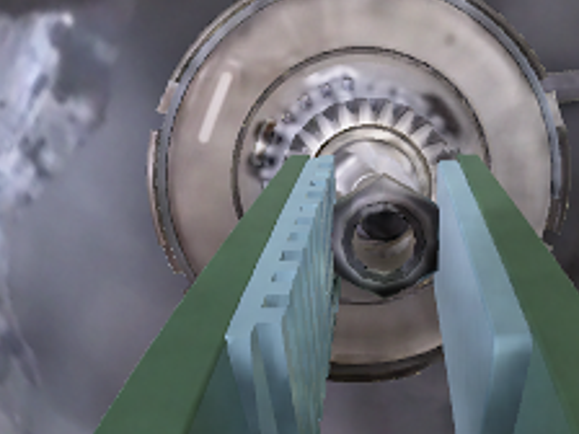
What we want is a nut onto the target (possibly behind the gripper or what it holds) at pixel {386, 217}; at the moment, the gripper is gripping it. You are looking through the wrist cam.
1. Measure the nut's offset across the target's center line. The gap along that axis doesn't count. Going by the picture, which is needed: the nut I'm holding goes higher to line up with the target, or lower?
higher

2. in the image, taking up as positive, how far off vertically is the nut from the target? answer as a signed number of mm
-2.0 mm

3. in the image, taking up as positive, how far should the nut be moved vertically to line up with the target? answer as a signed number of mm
+2.0 mm

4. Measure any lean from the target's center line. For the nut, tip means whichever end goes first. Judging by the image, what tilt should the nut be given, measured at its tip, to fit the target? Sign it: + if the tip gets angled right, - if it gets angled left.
-6.6°

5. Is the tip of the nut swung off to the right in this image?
Yes.

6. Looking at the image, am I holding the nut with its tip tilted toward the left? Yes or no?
No
